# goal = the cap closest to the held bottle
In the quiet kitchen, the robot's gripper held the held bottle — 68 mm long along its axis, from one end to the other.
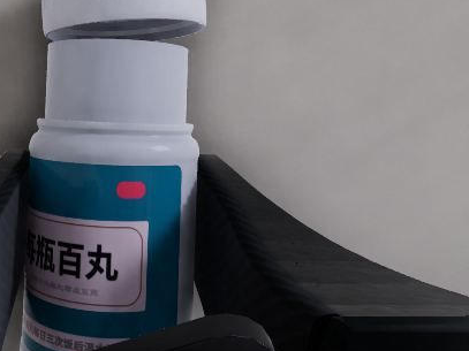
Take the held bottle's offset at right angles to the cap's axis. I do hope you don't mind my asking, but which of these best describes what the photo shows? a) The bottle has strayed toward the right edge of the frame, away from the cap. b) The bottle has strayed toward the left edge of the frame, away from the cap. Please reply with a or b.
b
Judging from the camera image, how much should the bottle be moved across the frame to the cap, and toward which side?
1.7 mm toward the right
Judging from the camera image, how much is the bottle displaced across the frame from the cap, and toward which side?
1.7 mm toward the left
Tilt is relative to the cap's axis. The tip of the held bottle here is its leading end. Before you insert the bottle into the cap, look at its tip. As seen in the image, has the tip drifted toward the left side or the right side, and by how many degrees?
The right side, 5.4 degrees
